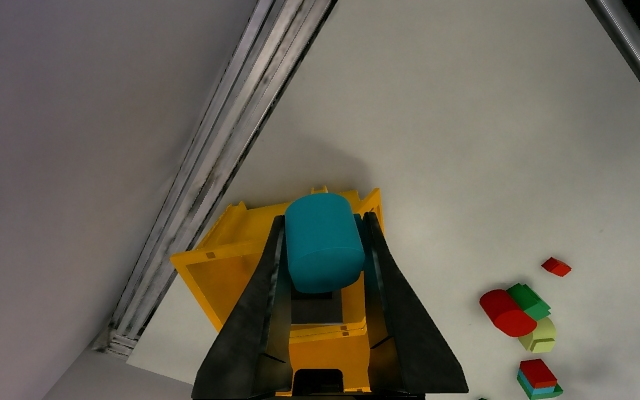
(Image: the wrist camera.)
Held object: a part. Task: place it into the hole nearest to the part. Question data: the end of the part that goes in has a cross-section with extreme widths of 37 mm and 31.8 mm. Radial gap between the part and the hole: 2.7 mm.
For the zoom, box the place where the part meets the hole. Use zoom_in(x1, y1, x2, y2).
zoom_in(230, 220, 410, 400)
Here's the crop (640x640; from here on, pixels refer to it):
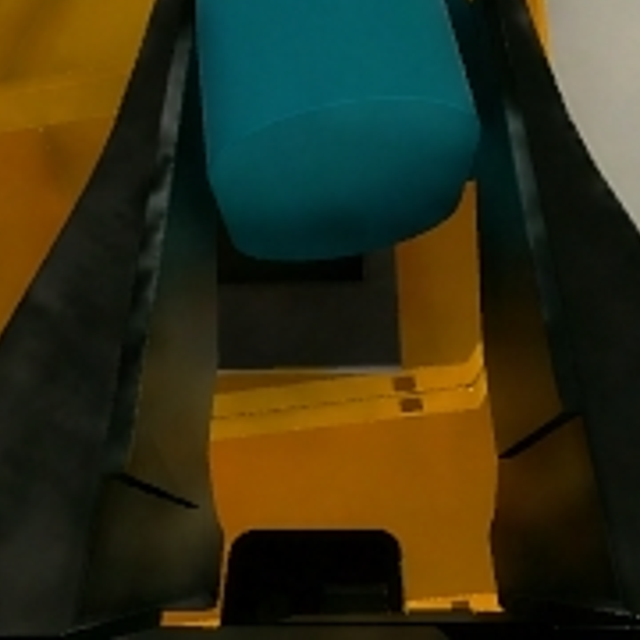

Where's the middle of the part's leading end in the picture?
(333, 173)

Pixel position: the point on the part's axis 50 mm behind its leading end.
(327, 46)

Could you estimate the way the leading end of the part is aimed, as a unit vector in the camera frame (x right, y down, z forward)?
[0.03, 0.60, 0.80]

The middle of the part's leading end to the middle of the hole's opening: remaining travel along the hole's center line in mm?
Hard to tell when looking along the axis: probably 55 to 80 mm. A side view would settle it.

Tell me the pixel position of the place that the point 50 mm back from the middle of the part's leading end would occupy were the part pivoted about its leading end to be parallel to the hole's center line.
(323, 78)

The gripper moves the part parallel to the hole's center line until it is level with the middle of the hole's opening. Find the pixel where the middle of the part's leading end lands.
(340, 242)

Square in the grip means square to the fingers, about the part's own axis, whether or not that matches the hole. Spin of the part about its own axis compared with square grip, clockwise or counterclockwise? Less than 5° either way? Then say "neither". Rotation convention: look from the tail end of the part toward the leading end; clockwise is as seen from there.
counterclockwise

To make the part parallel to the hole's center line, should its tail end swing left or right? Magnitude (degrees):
left, 0.6°

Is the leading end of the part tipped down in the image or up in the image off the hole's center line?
down

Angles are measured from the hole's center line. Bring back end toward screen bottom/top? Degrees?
Toward screen bottom, 5.7°

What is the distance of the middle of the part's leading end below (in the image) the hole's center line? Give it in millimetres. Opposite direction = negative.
9.0

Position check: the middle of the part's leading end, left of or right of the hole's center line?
right

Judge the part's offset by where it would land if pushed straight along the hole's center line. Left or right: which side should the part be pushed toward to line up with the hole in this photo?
left

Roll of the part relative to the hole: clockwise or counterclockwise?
counterclockwise

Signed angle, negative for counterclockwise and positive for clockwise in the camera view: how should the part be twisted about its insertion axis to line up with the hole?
8.7°
